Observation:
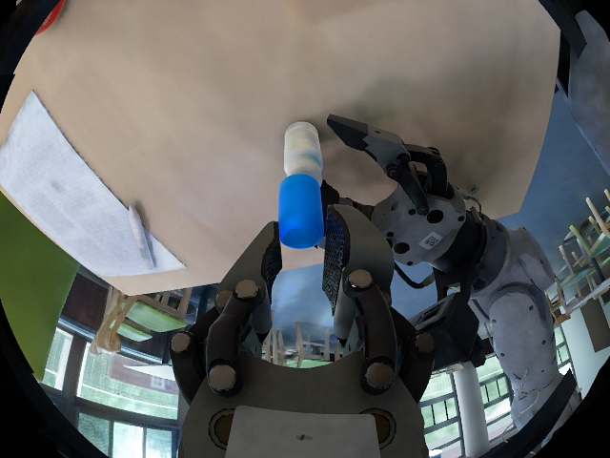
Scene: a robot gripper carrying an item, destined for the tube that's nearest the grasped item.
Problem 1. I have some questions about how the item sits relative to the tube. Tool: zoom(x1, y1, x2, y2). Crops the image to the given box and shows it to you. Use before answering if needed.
zoom(220, 150, 350, 280)
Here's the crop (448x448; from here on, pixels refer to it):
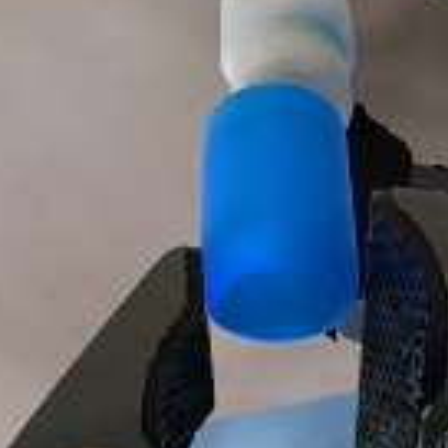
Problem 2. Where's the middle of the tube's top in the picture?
(292, 114)
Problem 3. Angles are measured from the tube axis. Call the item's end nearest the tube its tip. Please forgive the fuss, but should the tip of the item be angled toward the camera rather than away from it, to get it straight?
No
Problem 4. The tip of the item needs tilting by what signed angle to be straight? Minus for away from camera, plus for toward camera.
-3°
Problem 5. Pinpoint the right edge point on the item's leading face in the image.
(345, 132)
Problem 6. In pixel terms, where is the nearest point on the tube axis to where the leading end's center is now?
(293, 132)
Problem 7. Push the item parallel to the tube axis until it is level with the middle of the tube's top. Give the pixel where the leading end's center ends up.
(273, 116)
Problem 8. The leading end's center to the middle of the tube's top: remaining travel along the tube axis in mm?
5.2 mm
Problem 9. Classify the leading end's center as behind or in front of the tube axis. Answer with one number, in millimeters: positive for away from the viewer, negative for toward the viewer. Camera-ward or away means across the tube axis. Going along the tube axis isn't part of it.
0.4
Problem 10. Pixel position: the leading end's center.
(274, 135)
